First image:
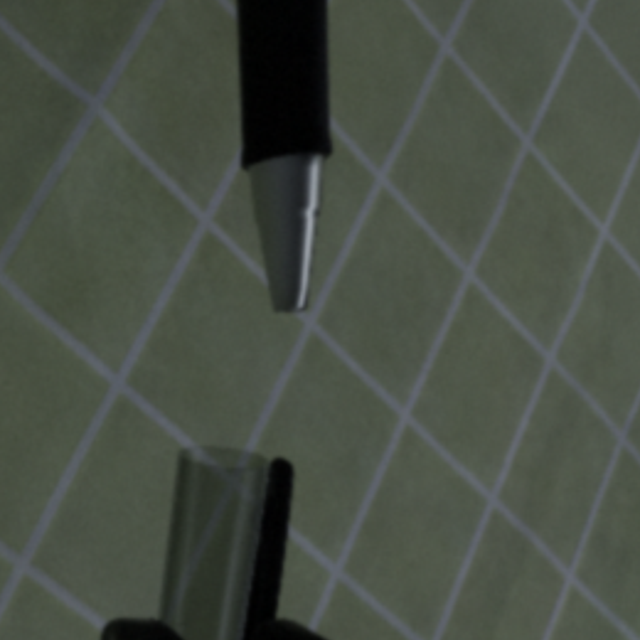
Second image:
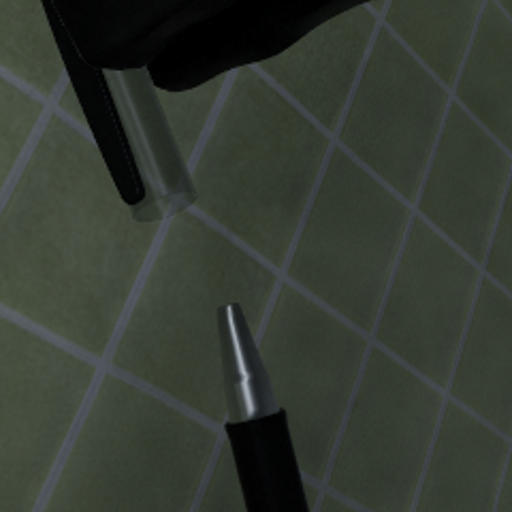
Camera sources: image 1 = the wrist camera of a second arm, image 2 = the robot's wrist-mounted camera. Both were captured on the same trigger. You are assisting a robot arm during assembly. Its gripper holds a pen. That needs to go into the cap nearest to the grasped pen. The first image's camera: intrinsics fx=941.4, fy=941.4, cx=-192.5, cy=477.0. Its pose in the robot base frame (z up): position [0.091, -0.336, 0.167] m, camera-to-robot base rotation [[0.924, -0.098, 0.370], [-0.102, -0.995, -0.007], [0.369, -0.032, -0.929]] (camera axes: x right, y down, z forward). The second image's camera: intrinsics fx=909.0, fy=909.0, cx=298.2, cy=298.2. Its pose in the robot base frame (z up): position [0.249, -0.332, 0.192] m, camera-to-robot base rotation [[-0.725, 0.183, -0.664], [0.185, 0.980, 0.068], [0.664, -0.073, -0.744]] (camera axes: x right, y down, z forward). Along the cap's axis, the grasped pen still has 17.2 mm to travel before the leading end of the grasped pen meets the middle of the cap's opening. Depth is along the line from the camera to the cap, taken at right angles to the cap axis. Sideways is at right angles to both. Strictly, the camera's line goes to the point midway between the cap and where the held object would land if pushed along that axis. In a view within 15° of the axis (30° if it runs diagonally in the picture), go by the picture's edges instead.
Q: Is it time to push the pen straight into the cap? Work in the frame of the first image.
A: Not yet. Tilt the pen's tail end 9° to the right and 9° toward the viewer, pivoting on its leading end. Move the pen 4.5 mm to the left and 3.3 mm away from the viewer. Then push it straight in.
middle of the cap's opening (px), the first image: x=223, y=456
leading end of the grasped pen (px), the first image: x=289, y=311
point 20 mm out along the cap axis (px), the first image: x=248, y=280
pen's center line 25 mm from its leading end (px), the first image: x=283, y=66
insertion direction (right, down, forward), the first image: [-0.01, 0.96, 0.28]
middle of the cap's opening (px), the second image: x=165, y=207
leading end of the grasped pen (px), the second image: x=227, y=304
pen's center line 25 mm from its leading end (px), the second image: x=271, y=485
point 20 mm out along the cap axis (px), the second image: x=216, y=337
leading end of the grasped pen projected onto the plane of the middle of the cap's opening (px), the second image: x=181, y=190
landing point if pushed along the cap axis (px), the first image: x=265, y=468
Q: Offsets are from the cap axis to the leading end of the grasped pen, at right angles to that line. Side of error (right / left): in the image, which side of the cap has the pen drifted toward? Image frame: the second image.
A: Right
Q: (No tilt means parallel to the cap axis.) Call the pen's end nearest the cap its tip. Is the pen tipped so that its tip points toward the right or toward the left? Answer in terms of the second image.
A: Its tip points toward the right.
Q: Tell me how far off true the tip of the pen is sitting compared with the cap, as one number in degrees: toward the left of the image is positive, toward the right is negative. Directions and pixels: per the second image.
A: -8°
